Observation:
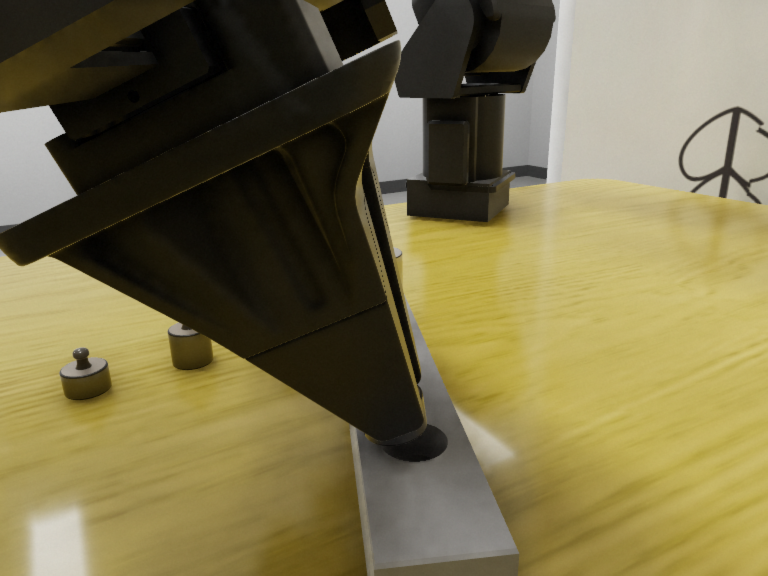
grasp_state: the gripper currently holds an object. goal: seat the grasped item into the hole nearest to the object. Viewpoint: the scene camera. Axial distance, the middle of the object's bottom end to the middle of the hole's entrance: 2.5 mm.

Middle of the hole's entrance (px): x=413, y=440
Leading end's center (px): x=395, y=427
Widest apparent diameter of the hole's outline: 68 px
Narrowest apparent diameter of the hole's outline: 39 px
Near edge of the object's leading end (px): x=395, y=447
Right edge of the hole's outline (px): x=447, y=440
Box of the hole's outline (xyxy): [380, 422, 447, 461]
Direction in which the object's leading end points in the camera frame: [0.15, 0.92, 0.36]
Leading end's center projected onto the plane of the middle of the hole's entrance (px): x=395, y=437
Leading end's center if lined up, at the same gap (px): x=413, y=431
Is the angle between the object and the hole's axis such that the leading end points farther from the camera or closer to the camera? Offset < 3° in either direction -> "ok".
ok
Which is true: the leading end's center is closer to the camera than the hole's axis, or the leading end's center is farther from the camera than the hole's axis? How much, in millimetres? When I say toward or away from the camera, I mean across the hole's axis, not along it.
1.4 mm farther
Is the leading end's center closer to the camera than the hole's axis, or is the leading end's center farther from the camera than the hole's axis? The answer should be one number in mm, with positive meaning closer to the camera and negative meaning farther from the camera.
-1.4
